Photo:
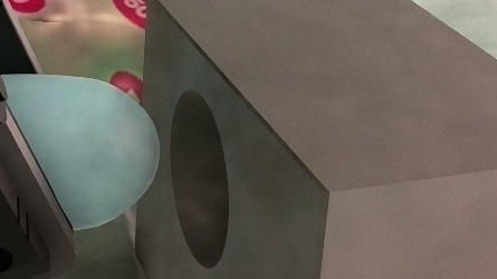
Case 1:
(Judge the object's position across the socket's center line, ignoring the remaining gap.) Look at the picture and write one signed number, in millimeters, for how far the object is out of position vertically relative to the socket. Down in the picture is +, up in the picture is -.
-6.5 mm

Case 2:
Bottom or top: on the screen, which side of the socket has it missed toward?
top

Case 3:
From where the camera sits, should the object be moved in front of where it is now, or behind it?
in front

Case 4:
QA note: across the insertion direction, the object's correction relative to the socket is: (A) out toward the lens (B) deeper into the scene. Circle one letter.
A

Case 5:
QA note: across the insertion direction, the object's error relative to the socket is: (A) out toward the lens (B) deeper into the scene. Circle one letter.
B

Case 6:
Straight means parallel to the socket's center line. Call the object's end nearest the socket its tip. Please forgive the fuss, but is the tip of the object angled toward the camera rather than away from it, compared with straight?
Yes

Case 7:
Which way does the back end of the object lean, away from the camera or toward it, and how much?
Away from the camera, 7 degrees.

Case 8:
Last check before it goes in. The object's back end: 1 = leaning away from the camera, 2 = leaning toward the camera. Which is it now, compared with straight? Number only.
1

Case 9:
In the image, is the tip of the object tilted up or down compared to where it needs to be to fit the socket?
down

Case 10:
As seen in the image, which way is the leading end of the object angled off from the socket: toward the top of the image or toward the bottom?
bottom
